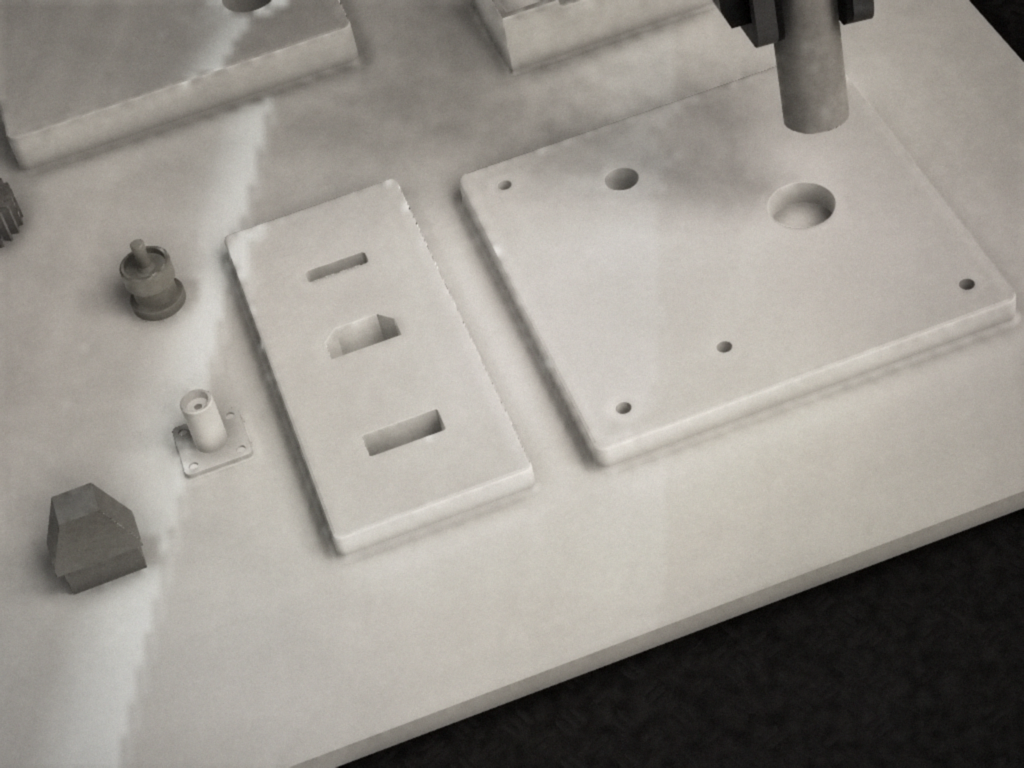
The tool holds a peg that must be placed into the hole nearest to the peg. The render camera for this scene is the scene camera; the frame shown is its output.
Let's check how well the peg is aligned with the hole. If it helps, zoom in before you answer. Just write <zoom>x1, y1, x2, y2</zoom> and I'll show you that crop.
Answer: <zoom>604, 0, 1024, 420</zoom>
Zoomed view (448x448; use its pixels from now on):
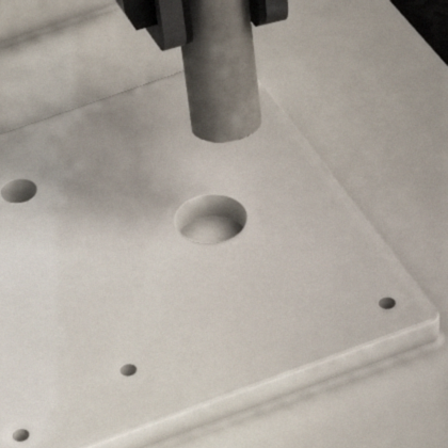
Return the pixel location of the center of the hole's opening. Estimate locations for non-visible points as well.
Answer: (210, 218)
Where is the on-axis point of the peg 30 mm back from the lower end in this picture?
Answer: (212, 7)
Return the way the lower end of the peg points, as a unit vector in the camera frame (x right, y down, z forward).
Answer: [0.19, 0.82, 0.55]
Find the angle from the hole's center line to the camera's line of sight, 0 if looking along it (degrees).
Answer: 47°
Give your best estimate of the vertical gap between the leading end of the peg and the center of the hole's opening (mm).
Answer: 30.6 mm
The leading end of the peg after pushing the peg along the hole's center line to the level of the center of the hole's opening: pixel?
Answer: (232, 224)
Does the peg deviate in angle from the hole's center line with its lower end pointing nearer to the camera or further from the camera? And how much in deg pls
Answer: Nearer, 13°
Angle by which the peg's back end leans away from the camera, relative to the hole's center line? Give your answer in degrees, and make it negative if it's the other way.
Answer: +13
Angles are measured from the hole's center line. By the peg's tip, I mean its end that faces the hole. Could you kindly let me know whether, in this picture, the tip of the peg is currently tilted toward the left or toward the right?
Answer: The tip is tilted toward the right.
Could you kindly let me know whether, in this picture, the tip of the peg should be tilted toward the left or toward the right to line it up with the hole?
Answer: The tip should be tilted toward the left.
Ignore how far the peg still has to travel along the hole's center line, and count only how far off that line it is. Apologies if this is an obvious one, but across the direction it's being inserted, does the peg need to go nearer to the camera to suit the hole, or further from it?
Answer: further
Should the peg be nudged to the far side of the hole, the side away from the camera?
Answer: Yes
